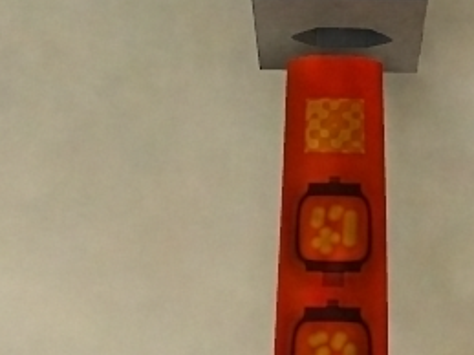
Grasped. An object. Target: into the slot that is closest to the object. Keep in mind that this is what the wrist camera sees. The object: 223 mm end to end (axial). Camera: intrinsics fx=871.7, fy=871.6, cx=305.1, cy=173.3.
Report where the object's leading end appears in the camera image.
(334, 60)
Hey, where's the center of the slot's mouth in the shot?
(342, 37)
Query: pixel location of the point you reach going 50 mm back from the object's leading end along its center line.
(332, 261)
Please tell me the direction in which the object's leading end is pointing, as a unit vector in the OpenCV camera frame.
[0.03, -0.89, 0.45]
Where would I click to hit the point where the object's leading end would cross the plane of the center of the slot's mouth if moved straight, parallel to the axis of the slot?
(335, 36)
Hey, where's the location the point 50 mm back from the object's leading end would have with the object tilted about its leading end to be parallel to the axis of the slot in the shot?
(328, 256)
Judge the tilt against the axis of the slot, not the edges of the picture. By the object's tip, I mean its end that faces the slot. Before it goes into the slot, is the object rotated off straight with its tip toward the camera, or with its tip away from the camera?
It's rotated with its tip toward the camera.
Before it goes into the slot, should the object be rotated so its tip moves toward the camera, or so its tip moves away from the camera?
It should be rotated so its tip moves away from the camera.
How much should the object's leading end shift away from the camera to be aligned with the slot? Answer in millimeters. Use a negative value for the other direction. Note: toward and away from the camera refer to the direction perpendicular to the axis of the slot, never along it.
0
